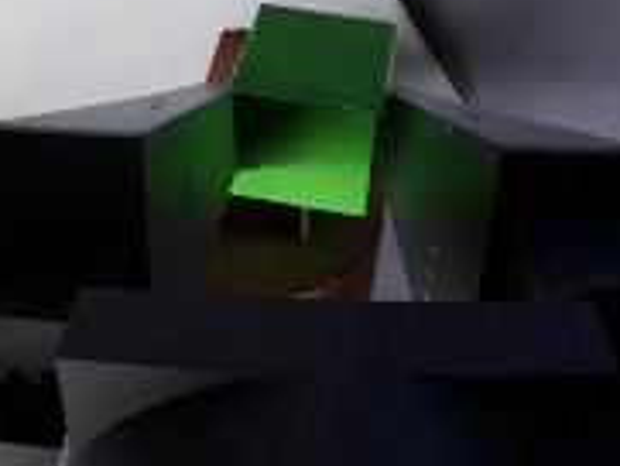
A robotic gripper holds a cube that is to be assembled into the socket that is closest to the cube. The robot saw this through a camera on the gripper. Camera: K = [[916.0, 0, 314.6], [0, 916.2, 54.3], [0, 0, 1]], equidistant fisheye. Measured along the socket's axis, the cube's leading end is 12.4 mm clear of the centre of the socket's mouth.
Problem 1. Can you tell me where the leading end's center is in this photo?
(309, 157)
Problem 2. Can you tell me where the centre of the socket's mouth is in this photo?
(237, 184)
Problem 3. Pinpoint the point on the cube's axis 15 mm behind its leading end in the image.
(312, 102)
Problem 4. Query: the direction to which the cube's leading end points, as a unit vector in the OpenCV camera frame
[-0.05, 0.77, 0.63]
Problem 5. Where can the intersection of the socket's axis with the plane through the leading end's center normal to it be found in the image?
(236, 141)
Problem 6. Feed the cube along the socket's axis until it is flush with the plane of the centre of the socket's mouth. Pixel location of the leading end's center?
(306, 200)
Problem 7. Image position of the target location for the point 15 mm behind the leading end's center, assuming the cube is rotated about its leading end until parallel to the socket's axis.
(312, 100)
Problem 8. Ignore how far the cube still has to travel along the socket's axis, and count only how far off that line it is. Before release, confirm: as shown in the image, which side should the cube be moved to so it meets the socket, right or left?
Left
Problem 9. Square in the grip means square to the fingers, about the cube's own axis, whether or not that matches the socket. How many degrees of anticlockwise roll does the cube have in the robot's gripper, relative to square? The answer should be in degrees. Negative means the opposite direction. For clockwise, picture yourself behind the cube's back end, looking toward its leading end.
-10
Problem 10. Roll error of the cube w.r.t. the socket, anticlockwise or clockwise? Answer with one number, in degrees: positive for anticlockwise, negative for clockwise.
-11
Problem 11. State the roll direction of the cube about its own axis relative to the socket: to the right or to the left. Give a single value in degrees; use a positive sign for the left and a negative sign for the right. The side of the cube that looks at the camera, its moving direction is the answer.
11
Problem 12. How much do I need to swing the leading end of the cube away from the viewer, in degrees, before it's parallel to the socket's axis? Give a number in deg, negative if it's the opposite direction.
-2
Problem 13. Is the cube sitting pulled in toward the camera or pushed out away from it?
Pulled in toward the camera, 4 mm.
